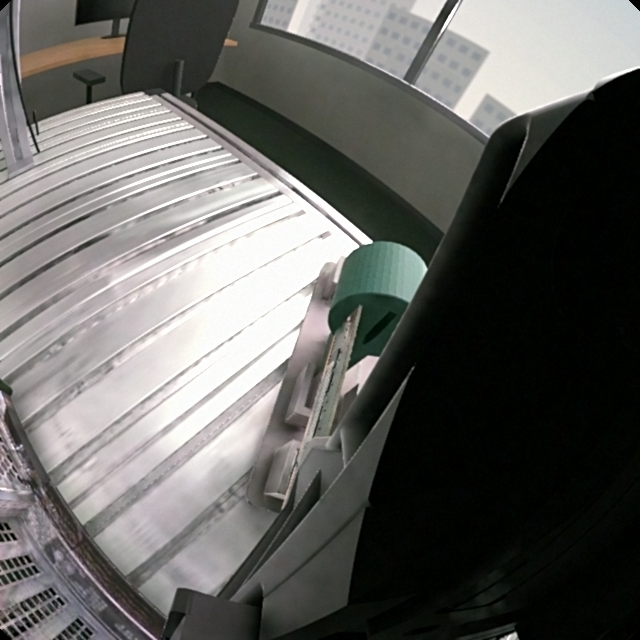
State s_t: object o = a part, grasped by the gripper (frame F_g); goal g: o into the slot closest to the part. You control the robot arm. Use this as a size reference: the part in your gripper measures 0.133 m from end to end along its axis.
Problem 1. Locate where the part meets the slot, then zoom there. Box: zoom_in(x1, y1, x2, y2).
zoom_in(220, 250, 470, 500)
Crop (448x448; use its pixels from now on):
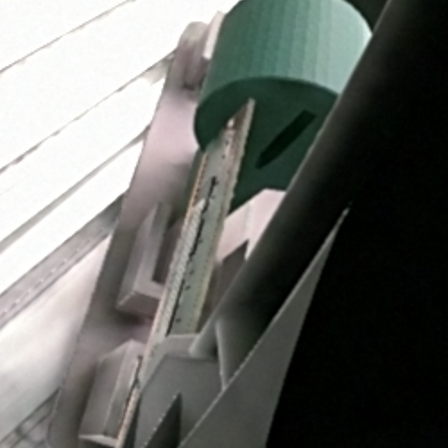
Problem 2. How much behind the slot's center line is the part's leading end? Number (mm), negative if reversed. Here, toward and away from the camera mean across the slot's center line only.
-6
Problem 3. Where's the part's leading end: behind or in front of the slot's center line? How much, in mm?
6 mm in front
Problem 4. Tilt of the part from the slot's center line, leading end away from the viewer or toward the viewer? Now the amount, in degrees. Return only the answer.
6 degrees toward
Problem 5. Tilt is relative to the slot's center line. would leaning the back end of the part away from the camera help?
no
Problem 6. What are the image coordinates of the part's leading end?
[228, 125]
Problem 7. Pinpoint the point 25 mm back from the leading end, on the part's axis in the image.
[207, 203]
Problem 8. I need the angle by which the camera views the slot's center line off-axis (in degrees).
52
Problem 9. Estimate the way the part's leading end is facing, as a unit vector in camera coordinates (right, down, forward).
[0.27, -0.81, 0.52]
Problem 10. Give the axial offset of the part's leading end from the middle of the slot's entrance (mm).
2
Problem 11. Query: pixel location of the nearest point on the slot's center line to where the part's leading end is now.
[280, 149]
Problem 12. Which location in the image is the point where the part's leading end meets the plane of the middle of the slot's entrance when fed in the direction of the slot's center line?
[230, 118]
